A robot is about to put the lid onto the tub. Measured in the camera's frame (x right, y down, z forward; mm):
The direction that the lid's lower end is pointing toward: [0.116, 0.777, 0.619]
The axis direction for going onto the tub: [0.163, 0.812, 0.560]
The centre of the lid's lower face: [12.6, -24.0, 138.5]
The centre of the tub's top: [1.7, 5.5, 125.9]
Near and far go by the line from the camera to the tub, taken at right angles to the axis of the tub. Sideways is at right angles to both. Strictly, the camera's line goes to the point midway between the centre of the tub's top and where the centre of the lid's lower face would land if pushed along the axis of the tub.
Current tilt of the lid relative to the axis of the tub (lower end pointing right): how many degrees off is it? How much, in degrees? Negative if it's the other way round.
-3
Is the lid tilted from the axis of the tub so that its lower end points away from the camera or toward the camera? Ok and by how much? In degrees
4 degrees away
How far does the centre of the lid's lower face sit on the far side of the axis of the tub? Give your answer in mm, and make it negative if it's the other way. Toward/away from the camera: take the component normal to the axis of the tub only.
27
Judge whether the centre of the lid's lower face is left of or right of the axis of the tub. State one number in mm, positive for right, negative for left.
14
